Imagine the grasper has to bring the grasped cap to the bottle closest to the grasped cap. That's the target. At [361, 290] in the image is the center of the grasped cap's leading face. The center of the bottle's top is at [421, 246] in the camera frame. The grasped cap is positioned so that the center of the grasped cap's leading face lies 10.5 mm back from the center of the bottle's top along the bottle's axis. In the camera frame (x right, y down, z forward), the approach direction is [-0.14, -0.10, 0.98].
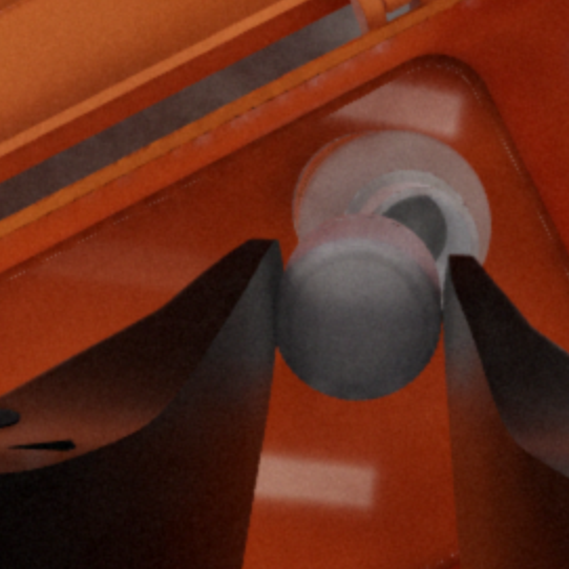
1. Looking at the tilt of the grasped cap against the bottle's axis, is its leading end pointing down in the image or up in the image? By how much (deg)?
up, 5°
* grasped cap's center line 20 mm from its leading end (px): [356, 322]
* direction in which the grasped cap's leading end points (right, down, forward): [-0.01, -0.19, 0.98]
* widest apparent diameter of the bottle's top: 120 px
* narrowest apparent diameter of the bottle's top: 115 px

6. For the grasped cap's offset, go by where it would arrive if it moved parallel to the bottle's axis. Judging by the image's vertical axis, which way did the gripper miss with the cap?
Down
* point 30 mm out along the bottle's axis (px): [451, 268]
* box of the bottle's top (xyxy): [362, 186, 479, 304]
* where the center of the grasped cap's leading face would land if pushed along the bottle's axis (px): [356, 280]
